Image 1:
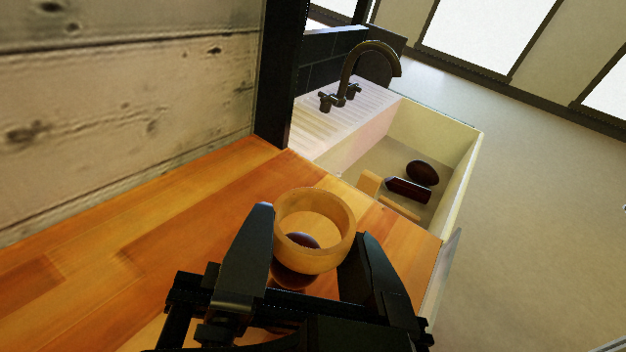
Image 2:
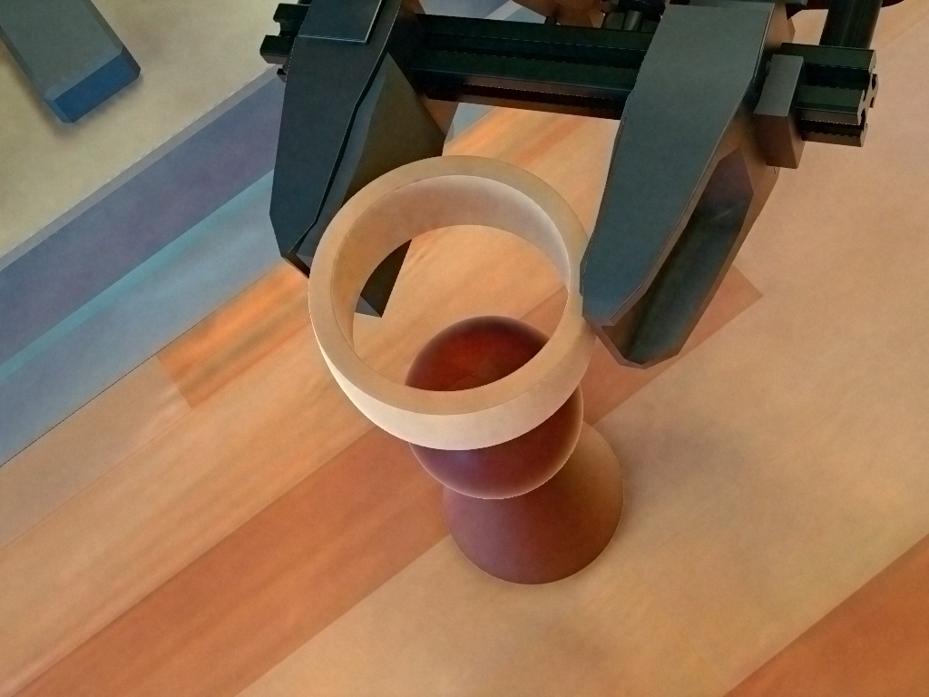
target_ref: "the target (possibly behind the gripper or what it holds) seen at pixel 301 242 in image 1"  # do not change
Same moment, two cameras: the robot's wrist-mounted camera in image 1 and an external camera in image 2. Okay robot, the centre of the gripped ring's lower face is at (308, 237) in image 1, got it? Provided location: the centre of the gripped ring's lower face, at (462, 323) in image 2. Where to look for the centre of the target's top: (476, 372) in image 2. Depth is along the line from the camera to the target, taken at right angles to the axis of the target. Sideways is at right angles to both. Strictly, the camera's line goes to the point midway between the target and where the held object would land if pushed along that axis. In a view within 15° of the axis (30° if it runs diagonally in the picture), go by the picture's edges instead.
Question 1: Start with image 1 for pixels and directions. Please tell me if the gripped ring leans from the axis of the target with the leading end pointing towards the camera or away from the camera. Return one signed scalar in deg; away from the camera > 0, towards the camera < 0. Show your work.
If it were straight, the gripped ring would be seen about 40° from end-on
It's seen about 37° from end-on
Its rear end leans 40 - 37 = 3° towards the camera, so its leading end points away from the camera
Answer: 3
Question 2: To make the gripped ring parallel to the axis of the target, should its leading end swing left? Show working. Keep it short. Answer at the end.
Leading end at (308, 237)
10 mm back along its center line: (312, 224)
If it were straight, that would be at (313, 224)
The difference has a component of 1.0 px left
At about 2.1 px/mm, that's 1.0 / 2.1 = 0.5 mm
Its rear end leans asin(0.5 / 10) = 3° that way, so its leading end points right
Answer: yes
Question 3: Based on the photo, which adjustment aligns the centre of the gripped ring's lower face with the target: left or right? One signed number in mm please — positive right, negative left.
-2.7
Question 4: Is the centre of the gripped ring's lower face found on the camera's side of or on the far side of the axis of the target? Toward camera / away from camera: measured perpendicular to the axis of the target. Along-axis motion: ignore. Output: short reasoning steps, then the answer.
Image 1: leading end at (308, 237), target at (301, 242)
Image 2: leading end at (462, 323), target at (476, 372)
Let g be the gap along the axis, d the offset away from image 1's camera, and s the offset to the right in image 1
s ≈ 2.7 mm
In image 1 it looks 3.7 mm out along the axis: 0.62 g + 0.79 d - 0.01 s = 3.7
In image 2 it looks 7.7 mm out along the axis: 0.39 g - 0.51 d + 0.77 s = 7.7
Solving: g = 10.2 mm, d = -3.3 mm
Answer: camera's side
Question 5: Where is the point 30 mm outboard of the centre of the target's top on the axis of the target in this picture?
(314, 203)
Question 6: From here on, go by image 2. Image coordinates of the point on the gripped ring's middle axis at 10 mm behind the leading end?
(454, 295)
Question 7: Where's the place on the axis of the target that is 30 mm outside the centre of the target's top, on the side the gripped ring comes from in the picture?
(439, 294)
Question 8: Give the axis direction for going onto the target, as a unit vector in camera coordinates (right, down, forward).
[0.17, 0.37, 0.91]
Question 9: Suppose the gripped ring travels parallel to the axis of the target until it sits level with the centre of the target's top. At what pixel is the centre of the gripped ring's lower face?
(473, 348)
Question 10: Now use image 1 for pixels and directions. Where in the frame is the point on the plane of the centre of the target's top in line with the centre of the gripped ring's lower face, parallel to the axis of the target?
(304, 249)
